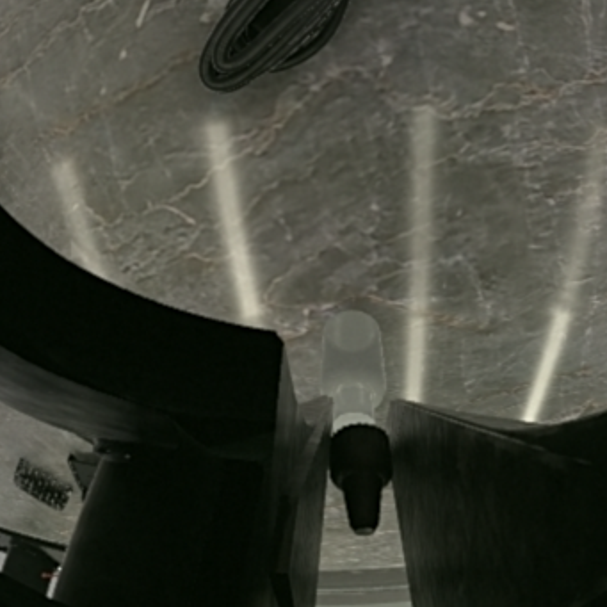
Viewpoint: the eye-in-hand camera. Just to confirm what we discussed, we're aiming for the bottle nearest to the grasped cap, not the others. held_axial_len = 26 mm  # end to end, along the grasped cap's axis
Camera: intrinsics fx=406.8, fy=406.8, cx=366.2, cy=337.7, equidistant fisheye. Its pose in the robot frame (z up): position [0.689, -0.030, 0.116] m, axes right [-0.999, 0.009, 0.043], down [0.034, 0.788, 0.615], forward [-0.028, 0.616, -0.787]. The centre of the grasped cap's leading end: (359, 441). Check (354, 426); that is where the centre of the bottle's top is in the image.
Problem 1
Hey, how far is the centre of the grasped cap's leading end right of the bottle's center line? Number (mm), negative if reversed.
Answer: 1

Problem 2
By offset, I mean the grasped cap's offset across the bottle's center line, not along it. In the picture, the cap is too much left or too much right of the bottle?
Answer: Too much right

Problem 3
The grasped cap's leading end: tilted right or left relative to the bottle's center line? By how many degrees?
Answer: Left, 1°

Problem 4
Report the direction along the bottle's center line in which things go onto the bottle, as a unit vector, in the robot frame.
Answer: [0.00, 0.00, -1.00]

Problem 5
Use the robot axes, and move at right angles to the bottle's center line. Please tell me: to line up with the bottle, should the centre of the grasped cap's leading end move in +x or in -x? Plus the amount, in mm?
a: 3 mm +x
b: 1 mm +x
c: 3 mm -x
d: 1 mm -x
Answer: b

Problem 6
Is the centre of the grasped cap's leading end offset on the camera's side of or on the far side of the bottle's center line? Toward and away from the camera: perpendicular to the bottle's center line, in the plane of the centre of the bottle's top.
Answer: Camera's side

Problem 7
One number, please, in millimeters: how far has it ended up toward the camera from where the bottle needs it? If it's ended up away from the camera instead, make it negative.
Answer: +4 mm

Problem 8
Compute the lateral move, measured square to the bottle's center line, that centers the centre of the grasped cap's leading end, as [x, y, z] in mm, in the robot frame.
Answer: [1.3, 4.4, 0.0]

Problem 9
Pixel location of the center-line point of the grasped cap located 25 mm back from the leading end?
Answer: (364, 530)

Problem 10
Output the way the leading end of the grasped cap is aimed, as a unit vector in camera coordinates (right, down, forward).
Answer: [-0.05, -0.62, 0.78]

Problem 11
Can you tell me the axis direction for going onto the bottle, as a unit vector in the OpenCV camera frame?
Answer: [-0.04, -0.61, 0.79]

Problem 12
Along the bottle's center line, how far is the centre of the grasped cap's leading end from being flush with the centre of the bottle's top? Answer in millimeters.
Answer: 9 mm

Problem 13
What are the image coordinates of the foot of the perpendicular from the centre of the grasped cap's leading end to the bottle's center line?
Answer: (354, 451)

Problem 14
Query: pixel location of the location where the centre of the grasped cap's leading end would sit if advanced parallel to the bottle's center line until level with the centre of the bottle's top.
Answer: (358, 415)
